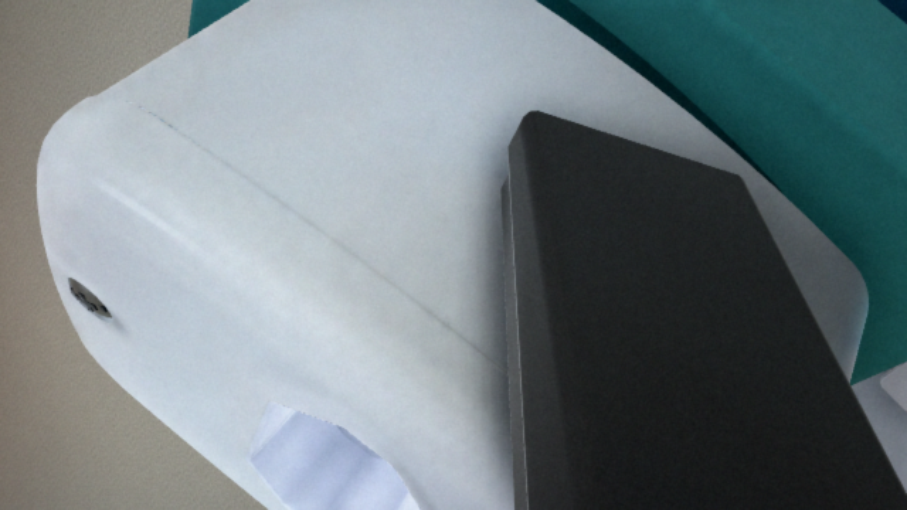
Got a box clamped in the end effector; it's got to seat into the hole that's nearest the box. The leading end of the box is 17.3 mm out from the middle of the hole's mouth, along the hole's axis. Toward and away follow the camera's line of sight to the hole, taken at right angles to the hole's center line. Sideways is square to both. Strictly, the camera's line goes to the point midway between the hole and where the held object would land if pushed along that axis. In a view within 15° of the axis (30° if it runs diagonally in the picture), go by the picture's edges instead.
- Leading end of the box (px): (534, 213)
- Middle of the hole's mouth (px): (516, 167)
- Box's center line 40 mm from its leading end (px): (367, 436)
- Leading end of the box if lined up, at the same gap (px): (463, 226)
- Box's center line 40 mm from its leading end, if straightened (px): (363, 421)
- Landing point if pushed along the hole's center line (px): (586, 150)
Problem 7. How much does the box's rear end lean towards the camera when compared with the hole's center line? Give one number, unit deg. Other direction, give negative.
-4
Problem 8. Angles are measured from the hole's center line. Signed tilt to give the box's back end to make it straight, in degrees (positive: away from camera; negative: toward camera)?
-4°
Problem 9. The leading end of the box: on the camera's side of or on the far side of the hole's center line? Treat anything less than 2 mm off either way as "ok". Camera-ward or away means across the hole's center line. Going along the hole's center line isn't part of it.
Camera's side
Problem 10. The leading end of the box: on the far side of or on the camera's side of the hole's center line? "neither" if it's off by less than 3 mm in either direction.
Camera's side
